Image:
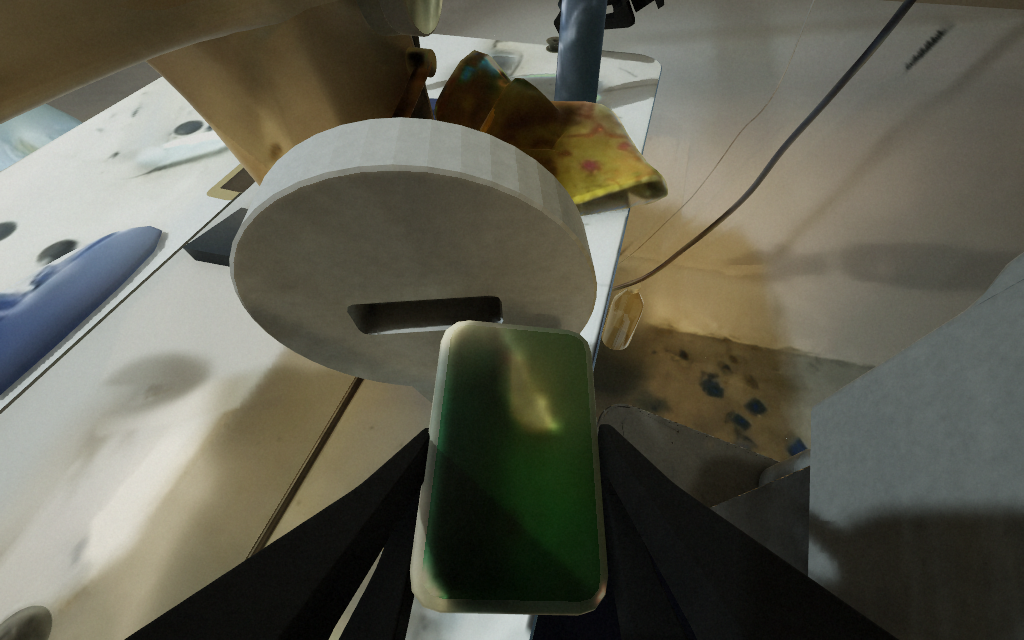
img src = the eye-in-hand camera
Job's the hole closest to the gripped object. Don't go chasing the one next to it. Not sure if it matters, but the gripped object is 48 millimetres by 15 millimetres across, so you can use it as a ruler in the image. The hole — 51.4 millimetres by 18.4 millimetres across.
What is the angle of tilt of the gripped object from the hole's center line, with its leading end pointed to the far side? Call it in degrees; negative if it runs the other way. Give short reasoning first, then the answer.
Leading end at (516, 332)
50 mm back along its center line: (511, 495)
If it were straight, that would be at (529, 492)
The difference has a component of 4.1 px to the far side
At about 0.85 px/mm, that's 4.1 / 0.85 = 4.8 mm
Its rear end leans asin(4.8 / 50) = 6° that way, so its leading end points to the near side
=> -6
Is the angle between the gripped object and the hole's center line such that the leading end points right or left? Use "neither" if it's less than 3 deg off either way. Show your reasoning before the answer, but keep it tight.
Leading end at (516, 332)
50 mm back along its center line: (511, 495)
If it were straight, that would be at (529, 492)
The difference has a component of 15.8 px left
At about 3.73 px/mm, that's 15.8 / 3.73 = 4.2 mm
Its rear end leans asin(4.2 / 50) = 5° that way, so its leading end points right
=> Right
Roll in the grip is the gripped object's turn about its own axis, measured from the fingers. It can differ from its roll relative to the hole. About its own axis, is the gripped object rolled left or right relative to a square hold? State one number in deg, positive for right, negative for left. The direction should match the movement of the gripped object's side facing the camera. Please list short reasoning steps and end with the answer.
Across its leading end, its midline runs from (455, 326) to (575, 337)
Square in the fingers, that would run from (455, 330) to (577, 333)
So it's rolled about 9° right
=> 9
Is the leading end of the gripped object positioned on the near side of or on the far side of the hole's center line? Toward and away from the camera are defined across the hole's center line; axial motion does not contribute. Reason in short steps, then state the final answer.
Leading end at (516, 332), hole at (428, 316)
Gap along the axis ≈ 8.6 mm
Pushed straight in, it lands at (514, 311)
Its miss has a component of 4.8 px to the near side
Scale that way ≈ 1.68 px/mm
Offset = 4.8 / 1.68 = 2.9 mm
=> Near side
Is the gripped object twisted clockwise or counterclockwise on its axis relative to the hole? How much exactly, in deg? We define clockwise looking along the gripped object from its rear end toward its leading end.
Clockwise, 10 deg
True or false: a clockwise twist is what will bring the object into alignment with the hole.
False
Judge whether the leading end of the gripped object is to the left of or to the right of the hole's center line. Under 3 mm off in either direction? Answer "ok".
Right
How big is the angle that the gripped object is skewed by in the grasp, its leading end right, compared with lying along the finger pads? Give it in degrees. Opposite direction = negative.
0
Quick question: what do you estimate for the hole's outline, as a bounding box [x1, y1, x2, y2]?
[343, 295, 503, 335]
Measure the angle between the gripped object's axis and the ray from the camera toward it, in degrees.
62 deg
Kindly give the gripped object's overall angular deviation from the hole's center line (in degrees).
7 deg
